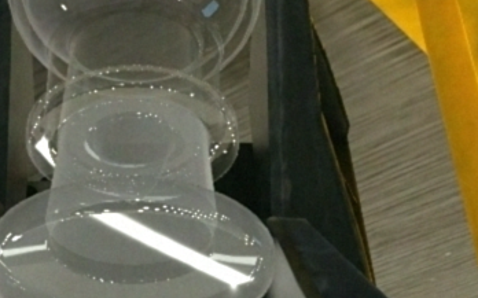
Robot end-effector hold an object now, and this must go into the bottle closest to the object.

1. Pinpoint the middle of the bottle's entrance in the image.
(133, 149)
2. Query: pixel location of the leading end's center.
(134, 138)
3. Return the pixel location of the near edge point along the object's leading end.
(134, 94)
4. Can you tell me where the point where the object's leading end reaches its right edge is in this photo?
(207, 139)
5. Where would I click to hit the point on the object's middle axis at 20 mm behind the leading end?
(130, 262)
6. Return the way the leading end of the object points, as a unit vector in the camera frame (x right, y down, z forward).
[-0.02, -0.74, 0.67]
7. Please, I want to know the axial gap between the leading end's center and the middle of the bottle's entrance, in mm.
4 mm
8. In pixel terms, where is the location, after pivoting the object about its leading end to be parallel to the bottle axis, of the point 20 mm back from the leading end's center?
(132, 262)
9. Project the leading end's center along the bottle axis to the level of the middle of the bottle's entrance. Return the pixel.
(134, 117)
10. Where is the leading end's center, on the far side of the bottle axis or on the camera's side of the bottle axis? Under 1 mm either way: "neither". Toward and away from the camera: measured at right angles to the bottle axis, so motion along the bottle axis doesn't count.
camera's side
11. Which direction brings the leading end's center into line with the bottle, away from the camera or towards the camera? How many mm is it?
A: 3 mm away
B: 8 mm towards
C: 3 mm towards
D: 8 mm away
D
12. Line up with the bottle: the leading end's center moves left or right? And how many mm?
0 mm
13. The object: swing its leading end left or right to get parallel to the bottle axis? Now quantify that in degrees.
left, 1°
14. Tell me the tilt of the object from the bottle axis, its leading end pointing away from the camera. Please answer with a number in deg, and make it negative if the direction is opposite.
0
